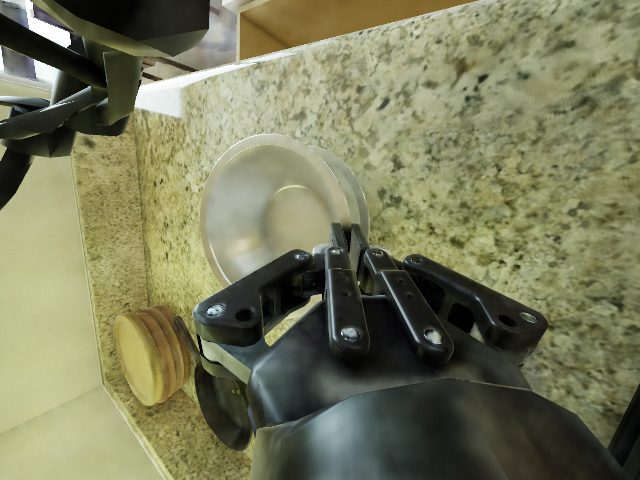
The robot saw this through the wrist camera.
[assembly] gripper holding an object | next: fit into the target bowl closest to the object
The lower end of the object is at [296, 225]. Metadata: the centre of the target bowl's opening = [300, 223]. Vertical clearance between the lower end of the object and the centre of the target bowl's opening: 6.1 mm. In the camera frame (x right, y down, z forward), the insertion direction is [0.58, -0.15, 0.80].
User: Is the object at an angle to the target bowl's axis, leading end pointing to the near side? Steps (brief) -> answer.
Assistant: Leading end at [296, 225]
30 mm back along its center line: [277, 228]
If it were straight, that would be at [273, 229]
The difference has a component of 4.1 px to the near side
At about 0.85 px/mm, that's 4.1 / 0.85 = 4.8 mm
Its back end leans asin(4.8 / 30) = 9° that way, so its leading end points to the far side
=> No
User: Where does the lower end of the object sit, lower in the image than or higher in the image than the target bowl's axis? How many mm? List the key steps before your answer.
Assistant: Leading end at [296, 225], target bowl at [300, 223]
Gap along the axis ≈ 6.1 mm
Pushed straight in, it lands at [300, 224]
Its miss has a component of 1.7 px toward the bottom of the picture
Scale that way ≈ 1.05 px/mm
Offset = 1.7 / 1.05 = 1.6 mm
=> Lower, 1.6 mm
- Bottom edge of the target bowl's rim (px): [310, 287]
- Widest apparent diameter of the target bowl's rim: 135 px
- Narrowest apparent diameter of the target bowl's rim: 103 px
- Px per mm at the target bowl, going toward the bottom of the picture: 1.1
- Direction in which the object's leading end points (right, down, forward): [0.44, -0.13, 0.89]
